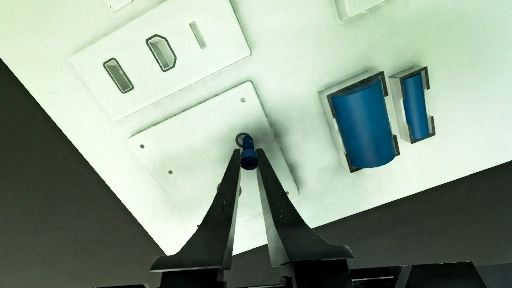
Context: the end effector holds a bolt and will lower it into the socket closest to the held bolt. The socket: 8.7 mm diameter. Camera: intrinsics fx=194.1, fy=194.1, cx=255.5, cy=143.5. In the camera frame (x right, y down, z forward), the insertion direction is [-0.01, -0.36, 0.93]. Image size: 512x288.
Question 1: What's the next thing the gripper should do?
Swing the bolt's rear end 5° to the left and 13° nearer to the camera, pivoting on its leading end. Shift the bolt 3.2 mm to the left and 1.7 mm further from the camera. Then push it straight in.
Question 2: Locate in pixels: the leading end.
(247, 139)
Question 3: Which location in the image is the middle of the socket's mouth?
(243, 140)
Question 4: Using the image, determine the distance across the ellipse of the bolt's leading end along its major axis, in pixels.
11 px
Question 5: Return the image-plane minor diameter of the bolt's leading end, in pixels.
9 px
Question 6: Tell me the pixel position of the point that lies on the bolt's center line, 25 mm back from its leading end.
(248, 159)
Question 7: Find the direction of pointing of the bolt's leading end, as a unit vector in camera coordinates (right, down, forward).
[-0.07, -0.56, 0.82]
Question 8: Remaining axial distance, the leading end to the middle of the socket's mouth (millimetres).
2.0 mm
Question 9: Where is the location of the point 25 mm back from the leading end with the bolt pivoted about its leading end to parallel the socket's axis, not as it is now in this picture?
(246, 152)
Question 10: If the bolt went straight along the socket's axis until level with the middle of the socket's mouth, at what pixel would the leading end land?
(247, 138)
